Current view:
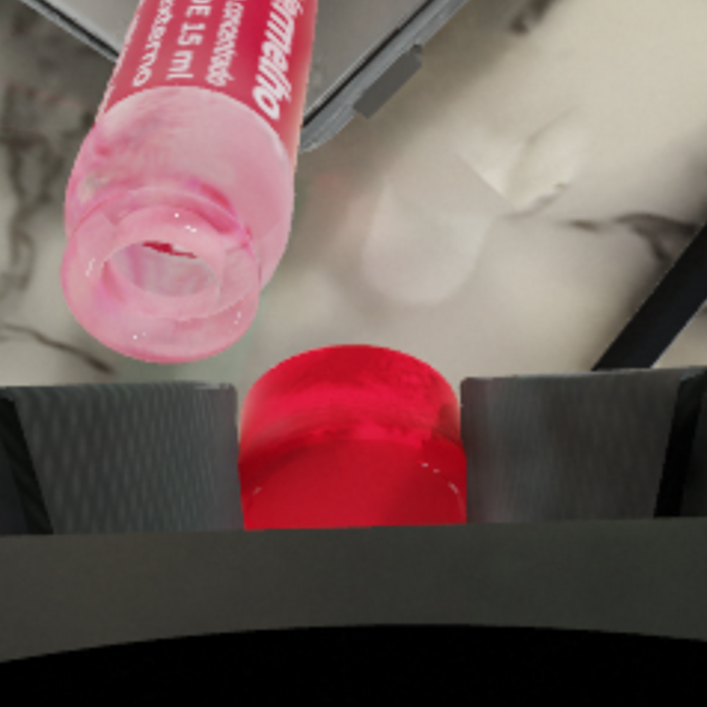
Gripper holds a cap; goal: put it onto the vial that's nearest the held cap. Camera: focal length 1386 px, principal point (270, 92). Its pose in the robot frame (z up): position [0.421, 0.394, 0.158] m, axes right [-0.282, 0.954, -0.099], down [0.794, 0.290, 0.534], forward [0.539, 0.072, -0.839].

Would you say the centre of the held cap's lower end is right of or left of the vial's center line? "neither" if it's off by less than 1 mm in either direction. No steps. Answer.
right

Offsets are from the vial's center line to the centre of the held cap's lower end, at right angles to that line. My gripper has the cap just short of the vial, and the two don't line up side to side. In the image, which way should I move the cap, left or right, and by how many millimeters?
Left, 16 mm

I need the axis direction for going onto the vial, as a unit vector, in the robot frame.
[0.00, 0.00, -1.00]

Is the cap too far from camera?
Yes

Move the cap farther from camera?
No

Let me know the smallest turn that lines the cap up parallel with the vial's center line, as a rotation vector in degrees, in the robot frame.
[6, -3, 0]

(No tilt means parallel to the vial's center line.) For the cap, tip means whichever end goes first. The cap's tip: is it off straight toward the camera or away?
Toward, by 4°.

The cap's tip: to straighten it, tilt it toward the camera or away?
Away, by 4°.

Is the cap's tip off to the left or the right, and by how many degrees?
The left, 6°

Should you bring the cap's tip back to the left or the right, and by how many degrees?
The right, 6°

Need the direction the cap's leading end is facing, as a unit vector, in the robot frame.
[-0.06, -0.11, -0.99]

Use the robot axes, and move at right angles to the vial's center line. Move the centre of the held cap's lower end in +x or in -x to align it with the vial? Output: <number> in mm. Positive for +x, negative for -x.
0

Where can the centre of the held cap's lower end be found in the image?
(349, 415)

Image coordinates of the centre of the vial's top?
(157, 294)

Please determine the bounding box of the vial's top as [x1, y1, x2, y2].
[58, 212, 258, 368]

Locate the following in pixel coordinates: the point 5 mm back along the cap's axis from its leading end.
(352, 471)

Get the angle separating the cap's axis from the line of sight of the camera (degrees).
51°

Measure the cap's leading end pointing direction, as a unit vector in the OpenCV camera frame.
[0.01, -0.61, 0.79]

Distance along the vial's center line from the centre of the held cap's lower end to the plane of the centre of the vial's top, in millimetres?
7 mm

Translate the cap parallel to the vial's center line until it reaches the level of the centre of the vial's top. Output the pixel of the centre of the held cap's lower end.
(354, 348)

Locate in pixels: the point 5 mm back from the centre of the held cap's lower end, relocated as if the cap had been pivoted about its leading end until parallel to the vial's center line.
(346, 467)
